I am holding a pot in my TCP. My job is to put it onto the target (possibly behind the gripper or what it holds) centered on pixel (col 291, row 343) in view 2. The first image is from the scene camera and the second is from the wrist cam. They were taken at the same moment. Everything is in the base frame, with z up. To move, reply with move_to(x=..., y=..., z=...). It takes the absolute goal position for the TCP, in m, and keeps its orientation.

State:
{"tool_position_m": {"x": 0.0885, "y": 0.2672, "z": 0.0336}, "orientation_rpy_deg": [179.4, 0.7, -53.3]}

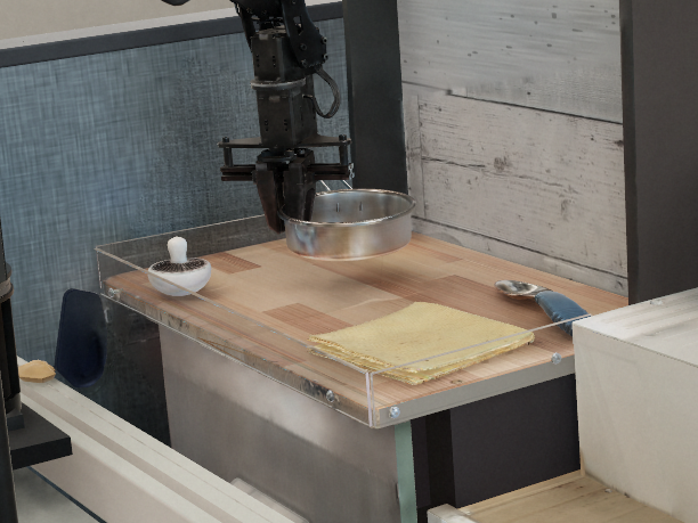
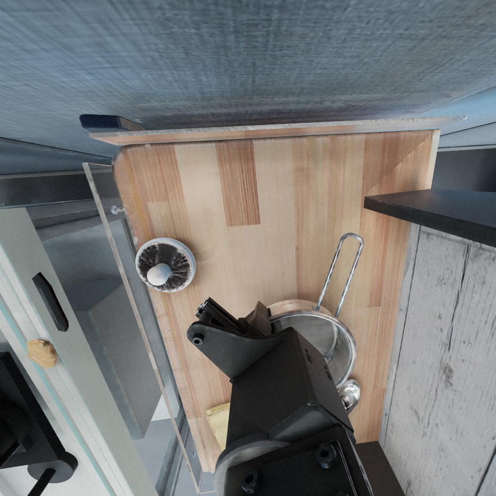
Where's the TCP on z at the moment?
0.0336 m

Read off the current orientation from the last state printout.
[179.4, 0.7, -53.3]

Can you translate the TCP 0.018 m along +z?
move_to(x=0.0885, y=0.2672, z=0.0516)
